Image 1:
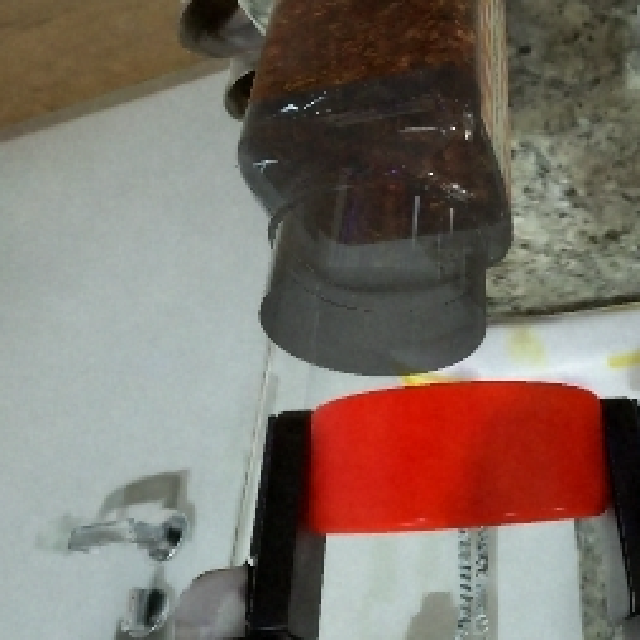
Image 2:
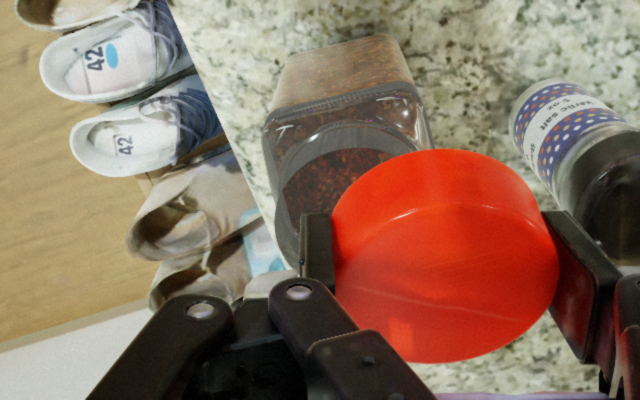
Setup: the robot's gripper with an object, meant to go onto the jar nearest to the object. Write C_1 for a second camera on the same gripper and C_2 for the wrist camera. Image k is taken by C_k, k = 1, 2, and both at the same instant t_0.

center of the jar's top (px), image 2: (356, 225)
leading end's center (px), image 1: (457, 407)
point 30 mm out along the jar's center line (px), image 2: (358, 277)
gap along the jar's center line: 22.5 mm
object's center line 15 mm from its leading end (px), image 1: (460, 485)
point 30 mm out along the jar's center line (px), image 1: (364, 459)

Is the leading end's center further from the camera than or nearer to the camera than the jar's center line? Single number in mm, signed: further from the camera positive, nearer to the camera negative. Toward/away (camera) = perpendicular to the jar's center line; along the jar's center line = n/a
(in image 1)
-10.9
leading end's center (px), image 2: (430, 234)
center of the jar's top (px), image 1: (375, 330)
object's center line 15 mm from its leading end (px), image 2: (439, 274)
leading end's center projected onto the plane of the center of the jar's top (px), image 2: (420, 199)
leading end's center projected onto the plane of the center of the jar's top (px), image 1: (459, 309)

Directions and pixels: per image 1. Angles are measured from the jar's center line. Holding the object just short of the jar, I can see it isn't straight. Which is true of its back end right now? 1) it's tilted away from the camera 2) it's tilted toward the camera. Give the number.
1

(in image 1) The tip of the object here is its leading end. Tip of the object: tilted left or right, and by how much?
Left by 4°

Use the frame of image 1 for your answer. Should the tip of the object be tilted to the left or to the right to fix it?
The tip should be tilted to the right.
